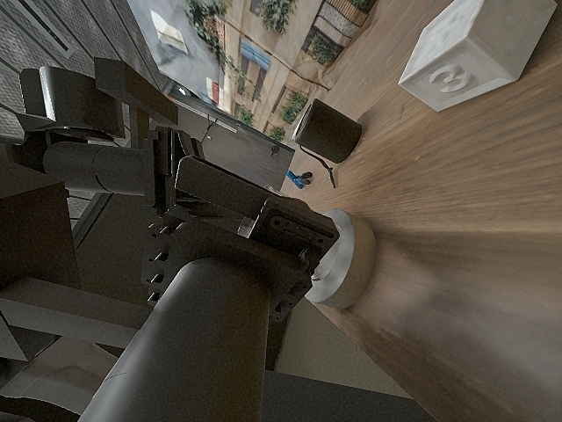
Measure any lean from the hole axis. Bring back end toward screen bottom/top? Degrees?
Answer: Toward screen bottom, 8°
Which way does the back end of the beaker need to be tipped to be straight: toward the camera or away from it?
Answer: The back end needs to be tipped toward the camera.
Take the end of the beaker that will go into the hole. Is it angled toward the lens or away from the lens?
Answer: Toward the lens
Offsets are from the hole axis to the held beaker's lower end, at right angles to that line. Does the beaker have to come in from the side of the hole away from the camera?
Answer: No
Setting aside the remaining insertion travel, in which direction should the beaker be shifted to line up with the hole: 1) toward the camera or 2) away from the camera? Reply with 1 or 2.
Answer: 2
